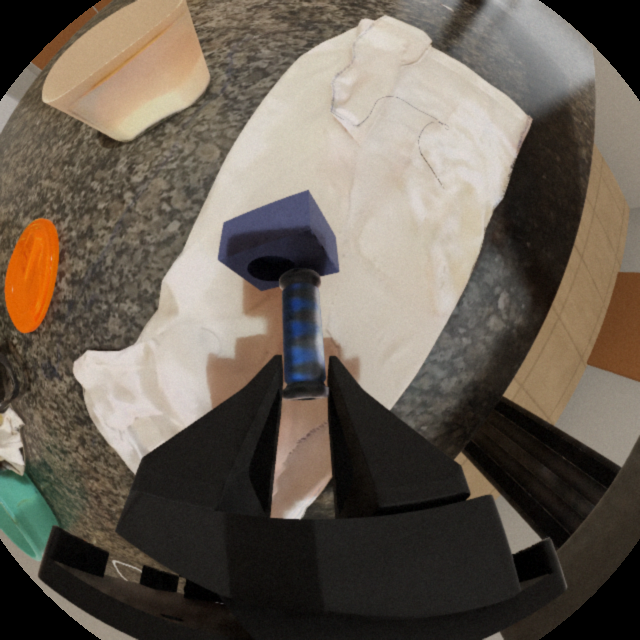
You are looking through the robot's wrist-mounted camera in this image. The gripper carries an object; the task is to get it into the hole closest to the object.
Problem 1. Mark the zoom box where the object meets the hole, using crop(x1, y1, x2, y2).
crop(170, 230, 390, 450)
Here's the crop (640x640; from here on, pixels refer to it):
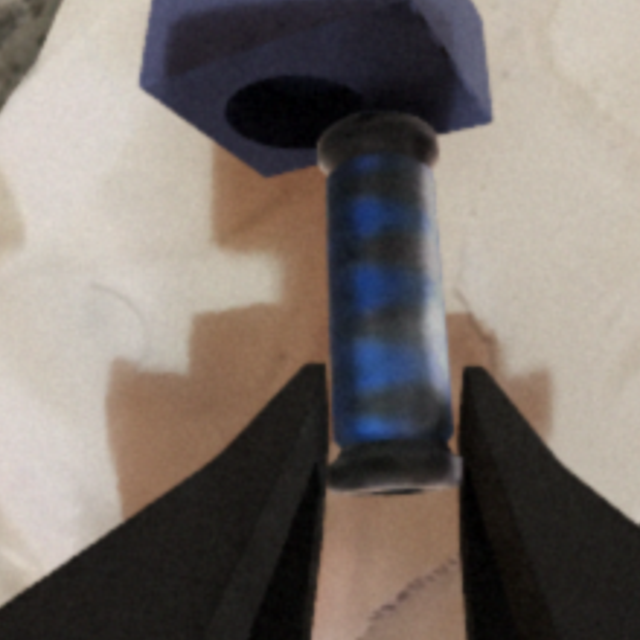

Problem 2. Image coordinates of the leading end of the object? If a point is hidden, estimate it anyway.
(378, 139)

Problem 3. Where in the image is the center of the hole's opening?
(296, 115)

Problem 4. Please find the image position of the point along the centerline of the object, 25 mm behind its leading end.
(384, 278)

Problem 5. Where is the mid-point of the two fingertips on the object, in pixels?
(394, 396)

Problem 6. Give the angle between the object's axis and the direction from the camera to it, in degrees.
60°

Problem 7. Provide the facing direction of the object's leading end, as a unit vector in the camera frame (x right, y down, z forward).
[-0.07, -0.93, 0.35]

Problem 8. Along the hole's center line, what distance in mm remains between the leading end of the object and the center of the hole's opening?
2.8 mm

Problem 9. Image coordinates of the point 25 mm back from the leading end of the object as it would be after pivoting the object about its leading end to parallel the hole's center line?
(382, 279)

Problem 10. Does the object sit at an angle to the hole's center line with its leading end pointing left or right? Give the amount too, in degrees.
left, 1°

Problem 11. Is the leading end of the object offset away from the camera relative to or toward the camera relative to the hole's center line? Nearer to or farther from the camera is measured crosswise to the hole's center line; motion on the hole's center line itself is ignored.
away

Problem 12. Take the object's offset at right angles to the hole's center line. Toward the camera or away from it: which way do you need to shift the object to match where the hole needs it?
Toward

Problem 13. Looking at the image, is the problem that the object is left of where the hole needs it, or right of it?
It's right of it.

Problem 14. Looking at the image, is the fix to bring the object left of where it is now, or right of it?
The fix is to bring it left.
